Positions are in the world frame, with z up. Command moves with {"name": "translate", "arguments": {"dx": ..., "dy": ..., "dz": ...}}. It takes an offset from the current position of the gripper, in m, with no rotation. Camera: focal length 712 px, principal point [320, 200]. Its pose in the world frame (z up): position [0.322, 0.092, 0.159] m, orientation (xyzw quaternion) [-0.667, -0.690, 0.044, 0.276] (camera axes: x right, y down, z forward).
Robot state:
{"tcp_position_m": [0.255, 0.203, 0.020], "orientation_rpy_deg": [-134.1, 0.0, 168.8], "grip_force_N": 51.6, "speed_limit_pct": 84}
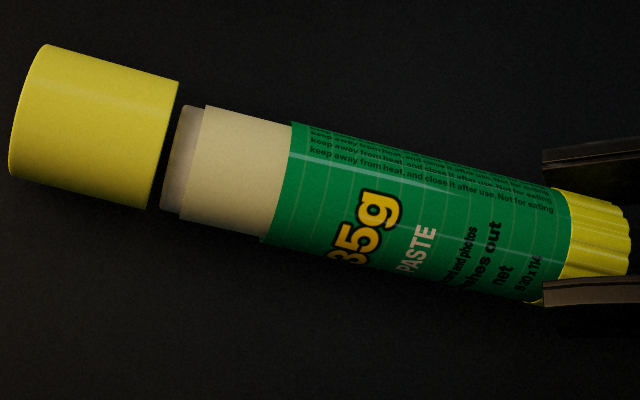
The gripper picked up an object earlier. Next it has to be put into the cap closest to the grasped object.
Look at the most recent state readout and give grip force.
51.6 N
